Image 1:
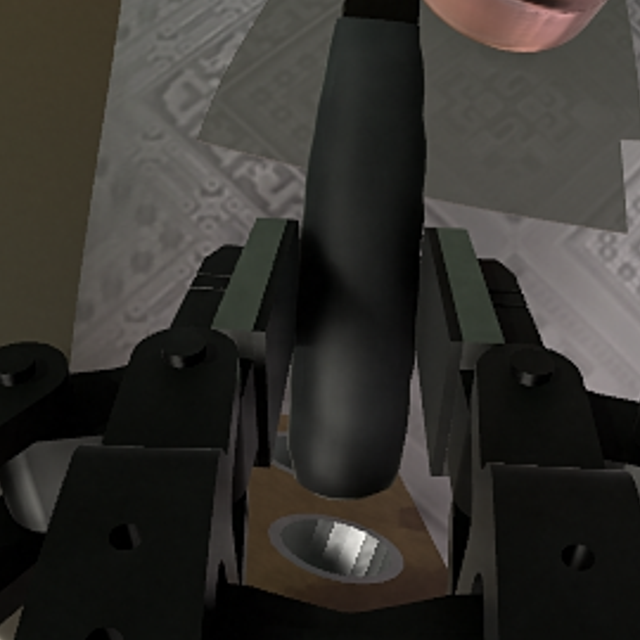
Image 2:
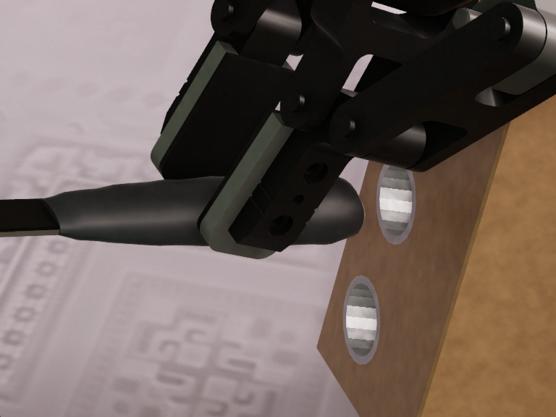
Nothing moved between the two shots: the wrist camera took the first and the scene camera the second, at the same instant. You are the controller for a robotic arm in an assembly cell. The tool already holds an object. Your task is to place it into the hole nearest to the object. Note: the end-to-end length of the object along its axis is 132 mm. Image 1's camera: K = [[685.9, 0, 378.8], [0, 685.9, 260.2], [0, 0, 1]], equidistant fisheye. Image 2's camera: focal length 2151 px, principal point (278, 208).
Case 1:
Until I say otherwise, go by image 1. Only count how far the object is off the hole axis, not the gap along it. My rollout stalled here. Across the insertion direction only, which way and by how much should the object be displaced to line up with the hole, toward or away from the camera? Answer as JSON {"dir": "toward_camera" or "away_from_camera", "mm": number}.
{"dir": "toward_camera", "mm": 1.7}
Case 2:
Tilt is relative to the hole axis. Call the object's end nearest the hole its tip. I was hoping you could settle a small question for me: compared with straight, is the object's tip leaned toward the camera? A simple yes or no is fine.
No
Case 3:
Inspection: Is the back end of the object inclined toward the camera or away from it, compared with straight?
The back end is inclined 2.5° toward the camera.
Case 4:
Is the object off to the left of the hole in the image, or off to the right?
It's off to the left.
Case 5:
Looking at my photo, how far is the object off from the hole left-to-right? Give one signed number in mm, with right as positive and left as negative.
-2.9 mm
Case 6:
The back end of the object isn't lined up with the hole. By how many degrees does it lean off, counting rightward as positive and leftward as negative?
-12.6°
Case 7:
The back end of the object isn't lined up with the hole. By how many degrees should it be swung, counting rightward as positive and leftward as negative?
+12.6°
